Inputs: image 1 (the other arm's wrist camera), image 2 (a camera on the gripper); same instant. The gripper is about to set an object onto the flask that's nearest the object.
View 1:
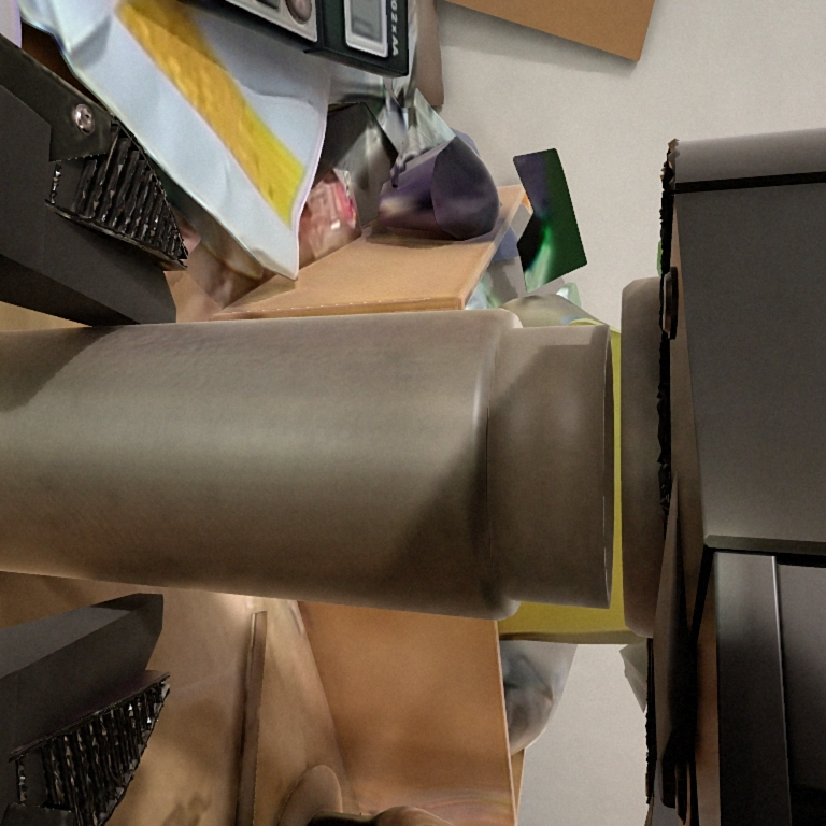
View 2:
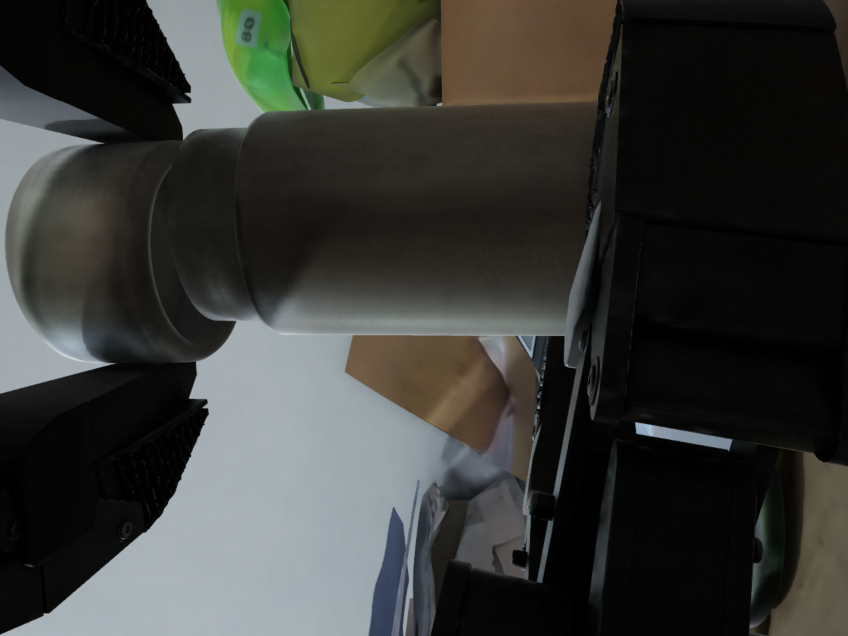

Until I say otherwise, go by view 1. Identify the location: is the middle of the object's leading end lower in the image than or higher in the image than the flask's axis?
Higher
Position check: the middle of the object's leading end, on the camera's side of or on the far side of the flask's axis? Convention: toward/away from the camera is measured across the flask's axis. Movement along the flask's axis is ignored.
Camera's side
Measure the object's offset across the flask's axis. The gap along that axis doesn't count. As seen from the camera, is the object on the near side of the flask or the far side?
near
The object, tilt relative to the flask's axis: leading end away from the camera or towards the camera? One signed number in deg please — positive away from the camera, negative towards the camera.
0
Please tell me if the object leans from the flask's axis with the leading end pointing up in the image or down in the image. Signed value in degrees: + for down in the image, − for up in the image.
0
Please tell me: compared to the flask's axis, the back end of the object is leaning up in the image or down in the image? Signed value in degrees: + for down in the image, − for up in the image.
0
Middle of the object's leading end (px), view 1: [624, 454]
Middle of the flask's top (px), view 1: [610, 467]
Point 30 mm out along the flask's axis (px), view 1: [786, 471]
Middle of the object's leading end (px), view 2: [203, 253]
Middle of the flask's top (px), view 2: [215, 227]
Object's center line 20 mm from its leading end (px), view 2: [137, 254]
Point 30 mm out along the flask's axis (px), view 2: [117, 229]
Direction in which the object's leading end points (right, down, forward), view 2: [1.00, -0.01, -0.10]
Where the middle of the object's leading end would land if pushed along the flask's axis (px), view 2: [213, 253]
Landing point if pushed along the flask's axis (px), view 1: [608, 454]
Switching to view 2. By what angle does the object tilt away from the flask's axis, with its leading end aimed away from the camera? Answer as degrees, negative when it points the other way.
0
